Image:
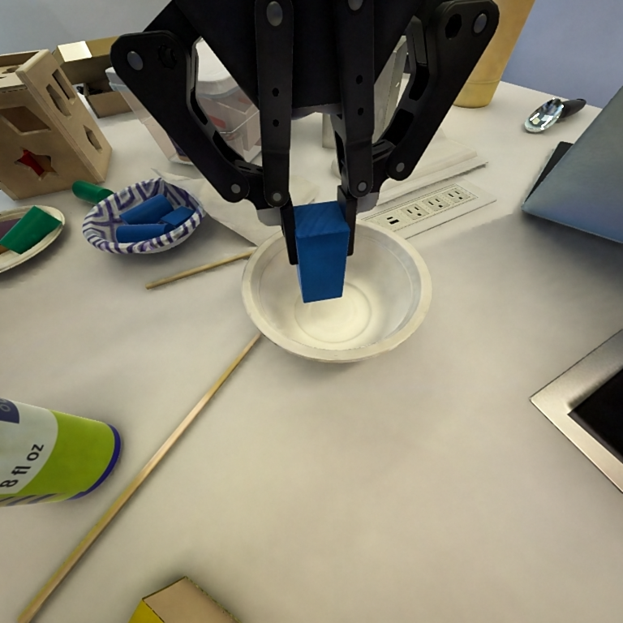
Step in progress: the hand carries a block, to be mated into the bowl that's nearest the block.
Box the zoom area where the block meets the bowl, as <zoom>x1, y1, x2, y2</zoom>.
<zoom>70, 140, 430, 500</zoom>
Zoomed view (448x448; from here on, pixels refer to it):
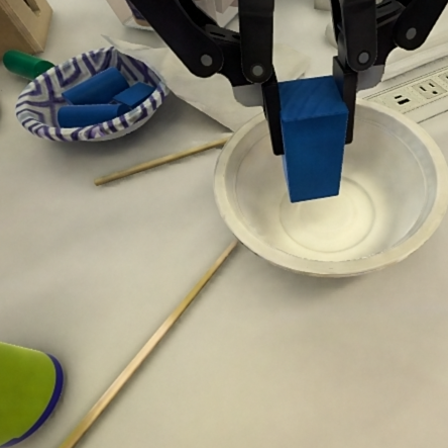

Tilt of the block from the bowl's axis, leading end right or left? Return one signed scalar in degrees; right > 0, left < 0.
0

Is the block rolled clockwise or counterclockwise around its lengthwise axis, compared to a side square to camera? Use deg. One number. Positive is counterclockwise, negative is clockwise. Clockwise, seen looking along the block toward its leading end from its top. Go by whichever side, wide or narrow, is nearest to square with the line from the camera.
11

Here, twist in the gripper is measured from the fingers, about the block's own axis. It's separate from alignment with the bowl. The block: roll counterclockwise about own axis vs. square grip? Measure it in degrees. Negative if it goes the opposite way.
1

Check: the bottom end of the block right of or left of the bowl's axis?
Left

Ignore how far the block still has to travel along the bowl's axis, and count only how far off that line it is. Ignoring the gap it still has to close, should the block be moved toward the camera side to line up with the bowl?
No

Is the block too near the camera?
Yes
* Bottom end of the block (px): [310, 181]
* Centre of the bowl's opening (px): [329, 166]
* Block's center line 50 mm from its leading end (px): [309, 114]
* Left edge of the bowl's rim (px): [227, 164]
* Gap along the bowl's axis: 7.0 mm
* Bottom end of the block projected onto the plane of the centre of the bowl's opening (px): [310, 188]
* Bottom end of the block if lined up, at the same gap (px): [329, 158]
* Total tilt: 0°
